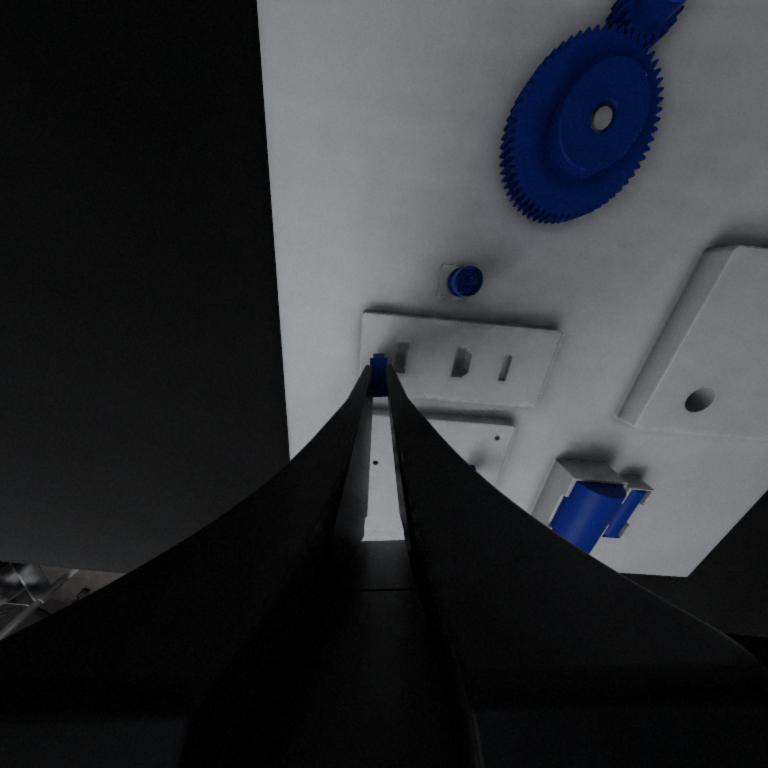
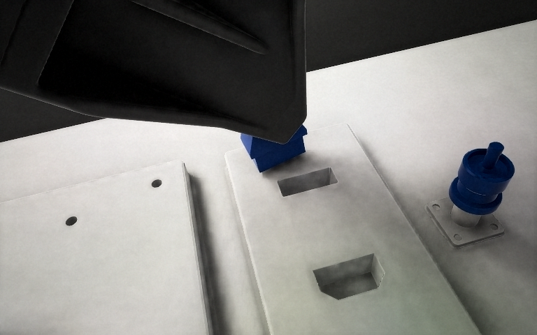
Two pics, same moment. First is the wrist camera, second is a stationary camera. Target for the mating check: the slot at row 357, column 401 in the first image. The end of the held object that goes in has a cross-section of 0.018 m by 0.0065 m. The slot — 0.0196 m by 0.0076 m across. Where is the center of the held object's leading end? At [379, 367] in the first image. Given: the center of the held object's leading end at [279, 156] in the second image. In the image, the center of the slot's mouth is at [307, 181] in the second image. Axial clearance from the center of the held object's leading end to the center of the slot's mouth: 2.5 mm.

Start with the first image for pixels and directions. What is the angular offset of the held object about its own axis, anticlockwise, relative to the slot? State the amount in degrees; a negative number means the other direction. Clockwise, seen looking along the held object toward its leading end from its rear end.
8
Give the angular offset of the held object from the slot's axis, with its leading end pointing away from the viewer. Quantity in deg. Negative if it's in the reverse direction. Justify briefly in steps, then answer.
Leading end at [379, 367]
20 mm back along its center line: [379, 383]
If it were straight, that would be at [378, 379]
The difference has a component of 4.3 px away from the viewer
At about 1.77 px/mm, that's 4.3 / 1.77 = 2.4 mm
Its rear end leans asin(2.4 / 20) = 7° that way, so its leading end points toward the viewer
=> -7
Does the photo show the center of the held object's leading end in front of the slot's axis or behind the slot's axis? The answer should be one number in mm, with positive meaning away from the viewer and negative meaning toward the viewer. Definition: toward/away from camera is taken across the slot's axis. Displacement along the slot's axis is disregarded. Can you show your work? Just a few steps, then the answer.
The first image: leading end at [379, 367], slot at [401, 357]
The second image: leading end at [279, 156], slot at [307, 181]
Let g be the gap along the axis, d the offset away from the first image's camera, and s the offset to the right in the first image
s ≈ -13.3 mm
In the first image it looks 2.6 mm out along the axis: 0.28 g + 0.95 d + 0.16 s = 2.6
In the second image it looks 9.2 mm out along the axis: 0.66 g - 0.34 d - 0.68 s = 9.2
Solving: g = 2.4 mm, d = 4.3 mm
=> 4.3
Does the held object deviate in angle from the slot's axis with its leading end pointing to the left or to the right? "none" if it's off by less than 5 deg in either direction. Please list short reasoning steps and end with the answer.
Leading end at [379, 367]
20 mm back along its center line: [379, 383]
If it were straight, that would be at [378, 379]
The difference has a component of 0.4 px to the right
At about 1.89 px/mm, that's 0.4 / 1.89 = 0.2 mm
Its rear end leans asin(0.2 / 20) = 1° that way, so its leading end points to the left
=> none
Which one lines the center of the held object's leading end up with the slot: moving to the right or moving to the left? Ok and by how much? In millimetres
13.3 mm right
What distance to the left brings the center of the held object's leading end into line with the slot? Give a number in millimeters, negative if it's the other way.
-13.3
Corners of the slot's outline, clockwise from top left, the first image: [396, 341], [409, 342], [405, 373], [393, 372]
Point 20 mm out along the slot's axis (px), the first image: [403, 368]
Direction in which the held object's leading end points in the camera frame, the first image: [-0.01, -0.48, 0.87]
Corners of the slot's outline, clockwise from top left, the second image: [277, 180], [330, 166], [338, 182], [283, 196]
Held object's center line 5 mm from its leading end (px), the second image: [276, 147]
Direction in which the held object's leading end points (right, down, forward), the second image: [0.20, 0.63, 0.75]
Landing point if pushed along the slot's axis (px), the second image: [279, 161]
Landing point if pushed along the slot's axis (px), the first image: [379, 366]
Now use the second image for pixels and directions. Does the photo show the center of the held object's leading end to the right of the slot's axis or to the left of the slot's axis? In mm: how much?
9.2 mm left
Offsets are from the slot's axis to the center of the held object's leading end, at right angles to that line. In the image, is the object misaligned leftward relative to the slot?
Yes
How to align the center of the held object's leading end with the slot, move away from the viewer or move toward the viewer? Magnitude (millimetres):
10.5 mm toward
